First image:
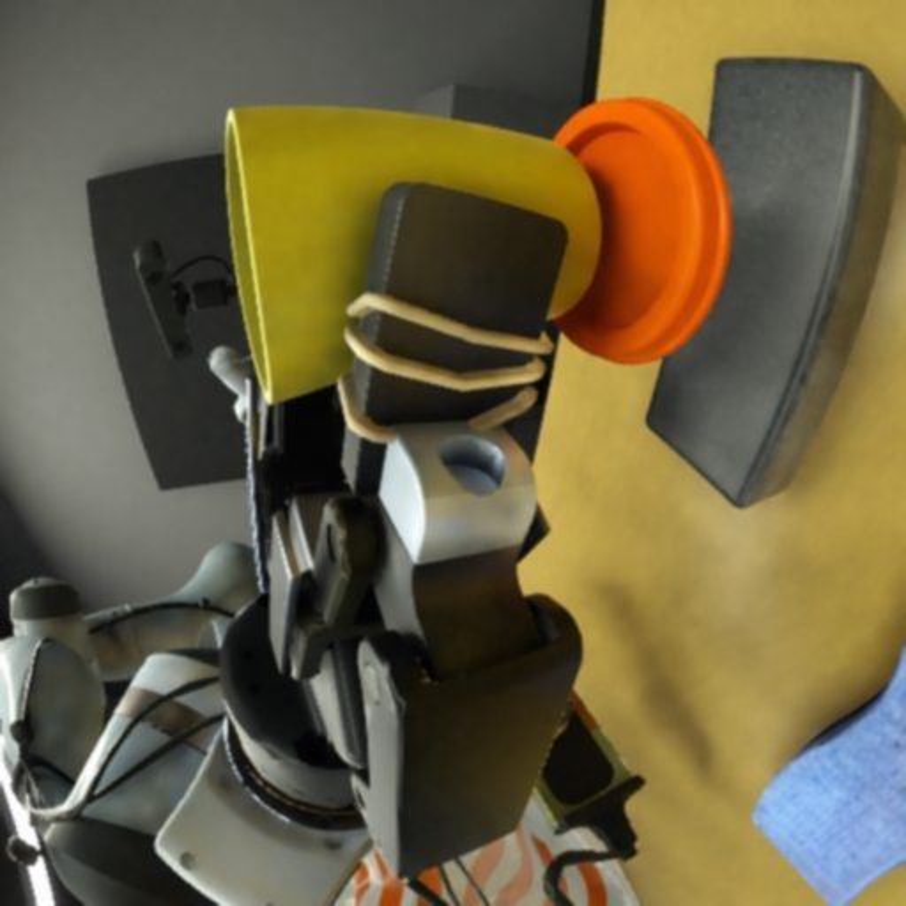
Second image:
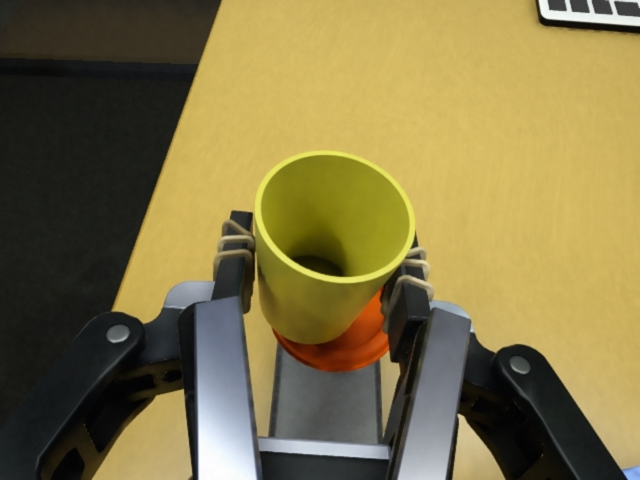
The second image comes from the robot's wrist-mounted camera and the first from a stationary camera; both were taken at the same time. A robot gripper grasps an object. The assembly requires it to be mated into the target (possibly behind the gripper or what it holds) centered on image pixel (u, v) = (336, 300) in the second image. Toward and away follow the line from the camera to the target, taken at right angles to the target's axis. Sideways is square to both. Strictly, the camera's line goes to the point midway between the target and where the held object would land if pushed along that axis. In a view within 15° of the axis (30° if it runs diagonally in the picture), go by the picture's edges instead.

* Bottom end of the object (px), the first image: x=534, y=229
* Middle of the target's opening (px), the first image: x=596, y=226
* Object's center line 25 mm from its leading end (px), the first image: x=416, y=233
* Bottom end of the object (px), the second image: x=308, y=298
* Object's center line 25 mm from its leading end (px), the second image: x=319, y=263
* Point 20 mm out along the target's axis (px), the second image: x=337, y=272
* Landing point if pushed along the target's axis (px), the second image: x=309, y=306
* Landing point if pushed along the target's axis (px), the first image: x=564, y=231
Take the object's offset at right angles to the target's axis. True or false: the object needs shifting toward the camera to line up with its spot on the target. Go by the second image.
False
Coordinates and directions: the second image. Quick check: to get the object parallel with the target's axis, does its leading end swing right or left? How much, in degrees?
9.7 degrees right
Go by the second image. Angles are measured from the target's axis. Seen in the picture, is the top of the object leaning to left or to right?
right
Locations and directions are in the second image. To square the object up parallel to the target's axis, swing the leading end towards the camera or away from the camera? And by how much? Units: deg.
2.4 degrees towards
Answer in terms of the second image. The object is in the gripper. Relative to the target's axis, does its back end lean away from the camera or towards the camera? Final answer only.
Towards
